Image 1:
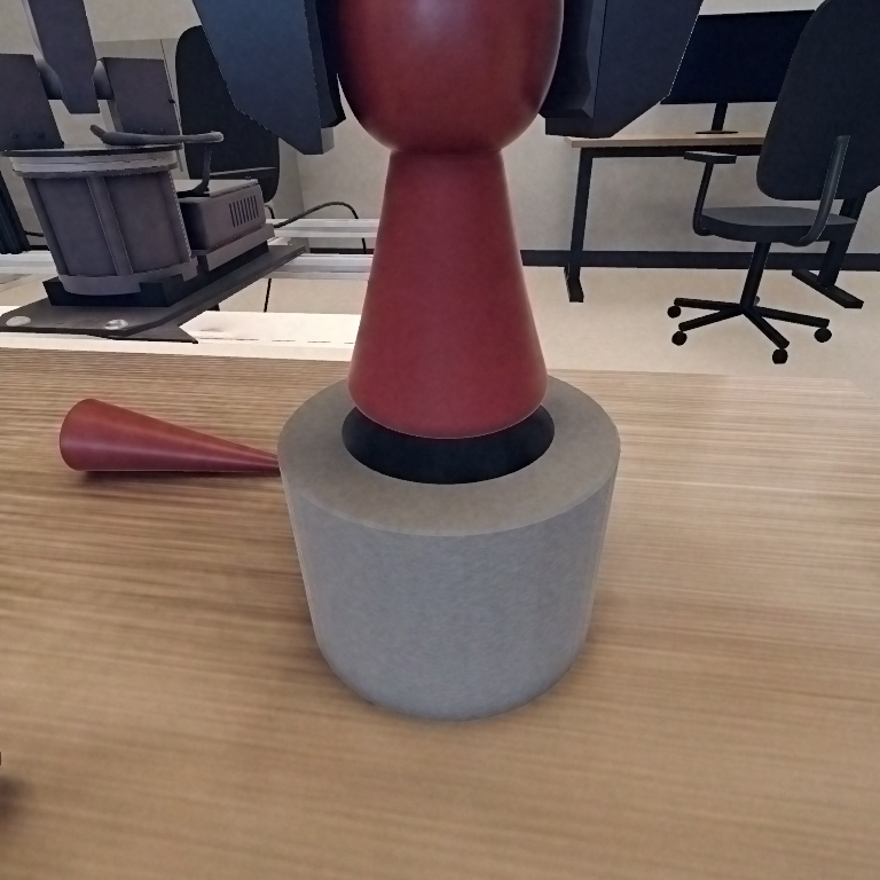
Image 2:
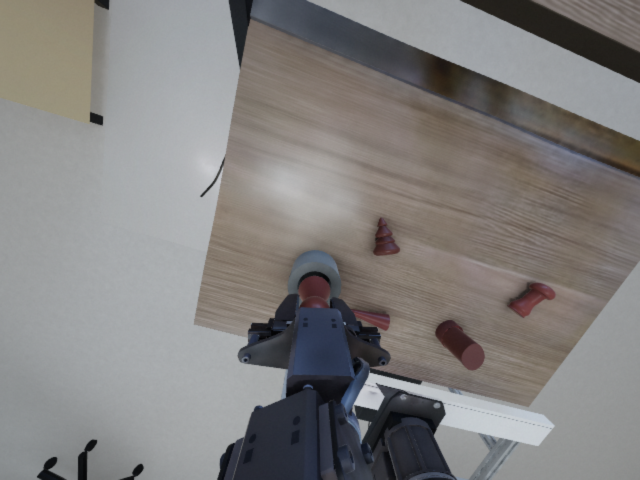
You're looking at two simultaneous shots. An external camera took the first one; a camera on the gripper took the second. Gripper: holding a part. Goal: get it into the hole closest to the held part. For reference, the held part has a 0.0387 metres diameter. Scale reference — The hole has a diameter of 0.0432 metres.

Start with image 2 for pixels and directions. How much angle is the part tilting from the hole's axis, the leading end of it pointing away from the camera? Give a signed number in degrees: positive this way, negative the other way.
5
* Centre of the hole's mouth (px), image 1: (447, 422)
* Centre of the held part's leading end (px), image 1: (447, 386)
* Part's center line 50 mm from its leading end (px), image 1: (447, 82)
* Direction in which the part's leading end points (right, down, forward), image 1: [0.01, 0.81, 0.58]
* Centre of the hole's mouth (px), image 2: (314, 287)
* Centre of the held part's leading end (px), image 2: (314, 290)
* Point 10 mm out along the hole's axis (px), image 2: (314, 291)
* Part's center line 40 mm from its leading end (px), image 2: (314, 306)
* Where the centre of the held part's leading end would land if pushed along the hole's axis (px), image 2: (314, 287)
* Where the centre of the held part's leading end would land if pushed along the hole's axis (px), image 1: (448, 422)
